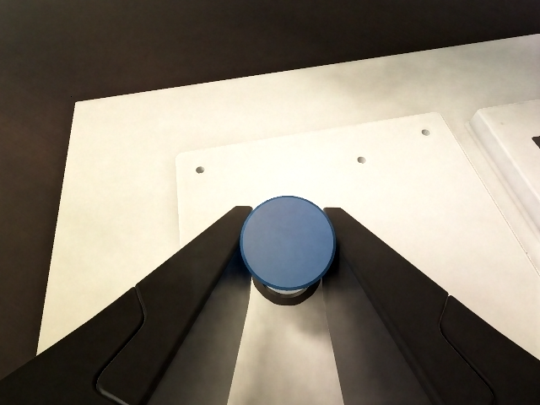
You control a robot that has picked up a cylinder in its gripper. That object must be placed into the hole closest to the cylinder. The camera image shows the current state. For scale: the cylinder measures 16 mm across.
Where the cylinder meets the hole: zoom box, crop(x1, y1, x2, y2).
crop(190, 140, 410, 360)
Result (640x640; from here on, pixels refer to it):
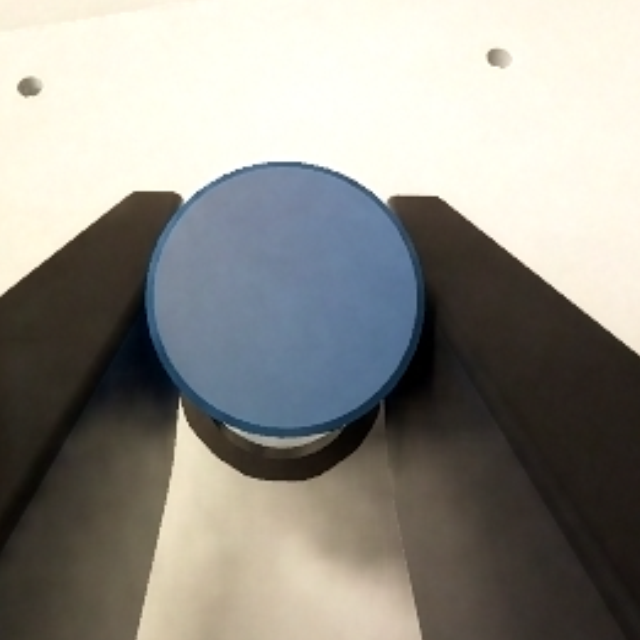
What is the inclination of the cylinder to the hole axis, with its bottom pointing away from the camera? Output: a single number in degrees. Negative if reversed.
13.6
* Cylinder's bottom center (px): (280, 369)
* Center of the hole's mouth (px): (280, 379)
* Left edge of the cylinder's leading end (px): (205, 364)
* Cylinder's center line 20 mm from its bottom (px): (281, 348)
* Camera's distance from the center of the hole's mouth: 10.7 cm
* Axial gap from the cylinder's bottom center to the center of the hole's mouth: 3.0 mm
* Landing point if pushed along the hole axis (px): (280, 378)
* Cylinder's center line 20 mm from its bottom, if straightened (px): (284, 295)
